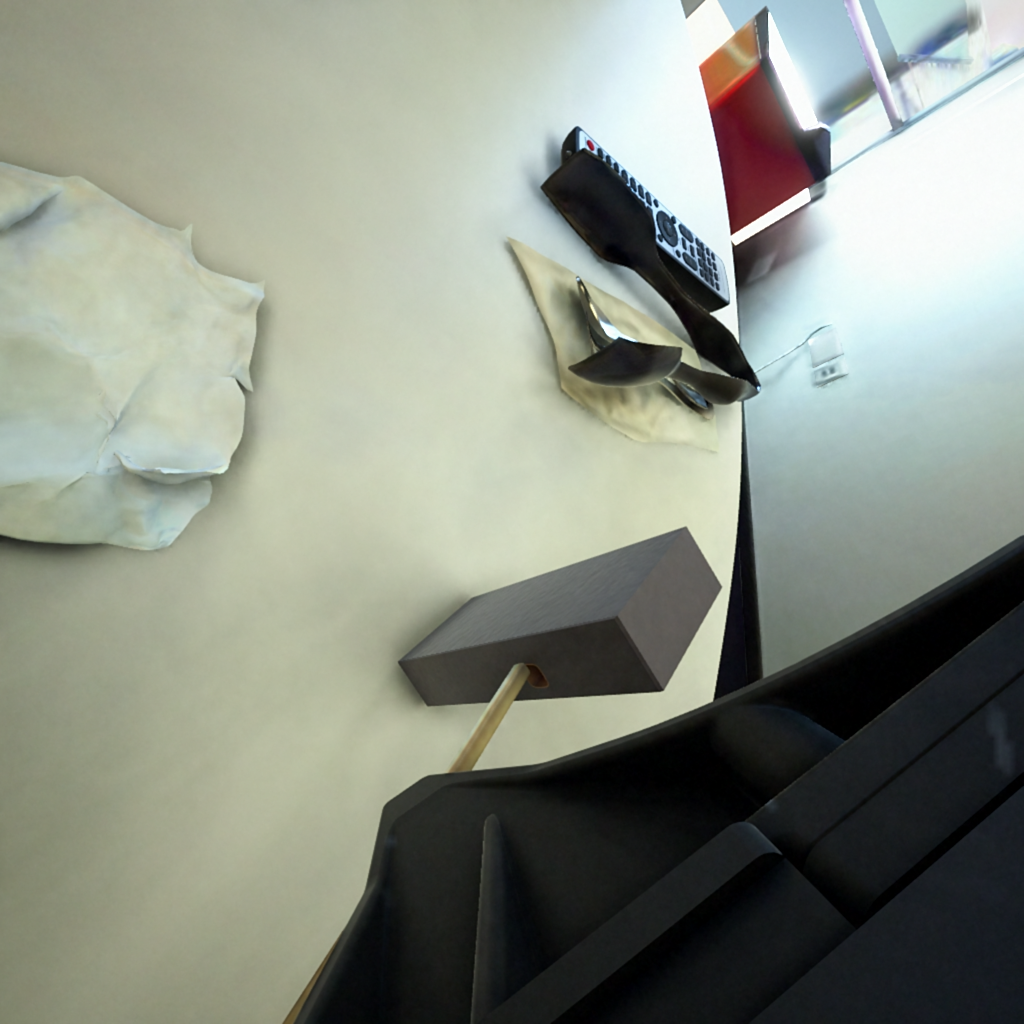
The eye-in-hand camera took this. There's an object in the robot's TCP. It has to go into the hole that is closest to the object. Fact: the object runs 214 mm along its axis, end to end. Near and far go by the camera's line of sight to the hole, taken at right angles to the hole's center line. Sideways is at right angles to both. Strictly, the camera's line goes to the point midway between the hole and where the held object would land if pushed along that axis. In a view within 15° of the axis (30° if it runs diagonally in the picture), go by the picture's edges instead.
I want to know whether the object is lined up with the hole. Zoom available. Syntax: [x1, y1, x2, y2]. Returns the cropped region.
[450, 630, 570, 750]
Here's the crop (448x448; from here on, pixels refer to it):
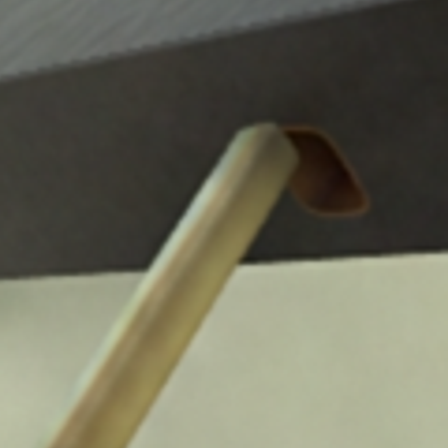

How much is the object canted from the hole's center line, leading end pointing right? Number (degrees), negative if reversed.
-7

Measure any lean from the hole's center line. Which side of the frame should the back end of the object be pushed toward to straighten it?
Left

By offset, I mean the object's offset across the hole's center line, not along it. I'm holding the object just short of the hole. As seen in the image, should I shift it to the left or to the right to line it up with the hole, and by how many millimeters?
To the right, 3.8 mm

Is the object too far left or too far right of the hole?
left

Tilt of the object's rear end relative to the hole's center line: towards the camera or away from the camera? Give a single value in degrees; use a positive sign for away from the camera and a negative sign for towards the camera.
-7

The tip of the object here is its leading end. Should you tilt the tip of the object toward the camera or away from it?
toward
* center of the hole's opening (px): [315, 172]
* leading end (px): [269, 145]
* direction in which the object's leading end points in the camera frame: [0.44, -0.44, 0.78]
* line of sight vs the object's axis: 51 degrees
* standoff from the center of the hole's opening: 0.7 mm
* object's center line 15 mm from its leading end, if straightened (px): [148, 283]
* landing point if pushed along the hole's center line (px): [275, 139]
